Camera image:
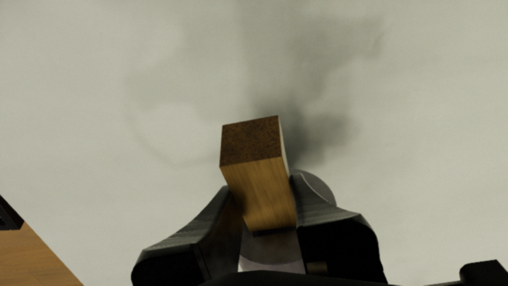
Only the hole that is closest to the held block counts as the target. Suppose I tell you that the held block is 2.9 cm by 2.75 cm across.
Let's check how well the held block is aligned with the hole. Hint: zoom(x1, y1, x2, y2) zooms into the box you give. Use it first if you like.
zoom(210, 90, 370, 250)
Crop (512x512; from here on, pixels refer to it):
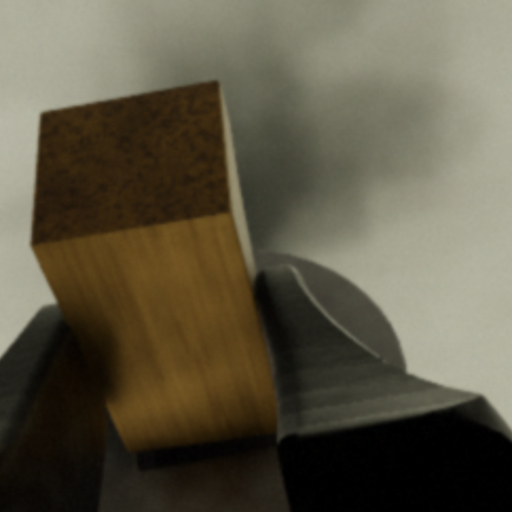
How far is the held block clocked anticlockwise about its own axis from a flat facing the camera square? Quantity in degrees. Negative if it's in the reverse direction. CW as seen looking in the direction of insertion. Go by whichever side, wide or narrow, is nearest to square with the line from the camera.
-13.1
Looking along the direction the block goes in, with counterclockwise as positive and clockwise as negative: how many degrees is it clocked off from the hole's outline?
-3.5°
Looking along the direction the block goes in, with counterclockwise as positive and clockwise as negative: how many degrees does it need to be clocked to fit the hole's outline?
3.5°
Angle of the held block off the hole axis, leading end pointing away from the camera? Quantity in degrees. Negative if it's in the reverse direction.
3.5
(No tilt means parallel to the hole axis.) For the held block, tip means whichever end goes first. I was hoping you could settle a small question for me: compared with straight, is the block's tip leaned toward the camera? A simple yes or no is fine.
No
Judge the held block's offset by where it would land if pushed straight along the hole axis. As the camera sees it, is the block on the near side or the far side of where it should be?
the far side
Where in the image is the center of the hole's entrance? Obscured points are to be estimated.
x=218, y=384
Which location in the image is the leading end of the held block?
x=203, y=375
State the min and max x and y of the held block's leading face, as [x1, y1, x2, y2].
[126, 304, 289, 453]
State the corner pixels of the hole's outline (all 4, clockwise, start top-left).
x=129, y=337, x=290, y=305, x=319, y=438, x=138, y=472
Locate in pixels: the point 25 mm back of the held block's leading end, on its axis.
x=175, y=294
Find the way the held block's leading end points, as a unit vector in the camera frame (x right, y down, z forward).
[0.23, 0.68, 0.70]
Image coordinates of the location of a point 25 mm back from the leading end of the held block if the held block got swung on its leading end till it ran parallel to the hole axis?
x=175, y=287
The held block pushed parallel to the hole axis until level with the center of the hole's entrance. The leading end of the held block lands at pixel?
x=204, y=380
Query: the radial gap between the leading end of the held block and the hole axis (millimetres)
3
